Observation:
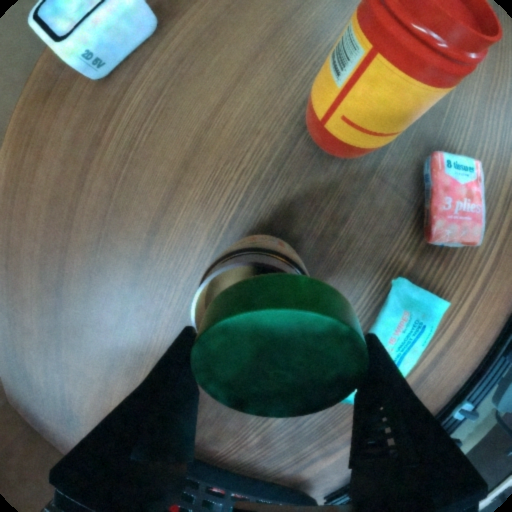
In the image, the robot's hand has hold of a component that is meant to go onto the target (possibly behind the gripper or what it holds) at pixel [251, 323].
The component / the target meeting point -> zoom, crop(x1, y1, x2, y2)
crop(160, 180, 440, 460)
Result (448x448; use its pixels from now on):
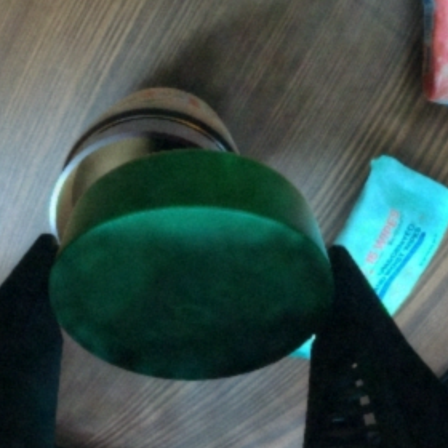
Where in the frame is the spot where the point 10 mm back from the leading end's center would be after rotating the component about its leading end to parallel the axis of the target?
(192, 280)
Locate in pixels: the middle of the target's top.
(146, 229)
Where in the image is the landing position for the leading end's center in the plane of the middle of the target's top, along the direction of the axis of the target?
(191, 237)
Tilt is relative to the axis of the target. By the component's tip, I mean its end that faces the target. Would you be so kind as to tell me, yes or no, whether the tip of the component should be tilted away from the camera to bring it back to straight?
Yes
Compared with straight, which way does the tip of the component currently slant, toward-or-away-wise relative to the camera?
Toward the camera
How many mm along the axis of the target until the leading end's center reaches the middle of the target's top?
11.9 mm
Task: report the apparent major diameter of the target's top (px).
199
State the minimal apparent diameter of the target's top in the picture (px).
175
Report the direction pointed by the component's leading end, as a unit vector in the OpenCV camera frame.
[0.09, -0.42, 0.90]
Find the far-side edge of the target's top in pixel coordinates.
(142, 307)
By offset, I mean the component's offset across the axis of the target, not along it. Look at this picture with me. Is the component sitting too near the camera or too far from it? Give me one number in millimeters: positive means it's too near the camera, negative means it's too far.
-1.5 mm
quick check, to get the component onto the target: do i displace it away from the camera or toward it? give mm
toward the camera, 1.5 mm
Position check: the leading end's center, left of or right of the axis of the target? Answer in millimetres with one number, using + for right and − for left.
13.2
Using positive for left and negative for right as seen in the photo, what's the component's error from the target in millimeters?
-13.2 mm
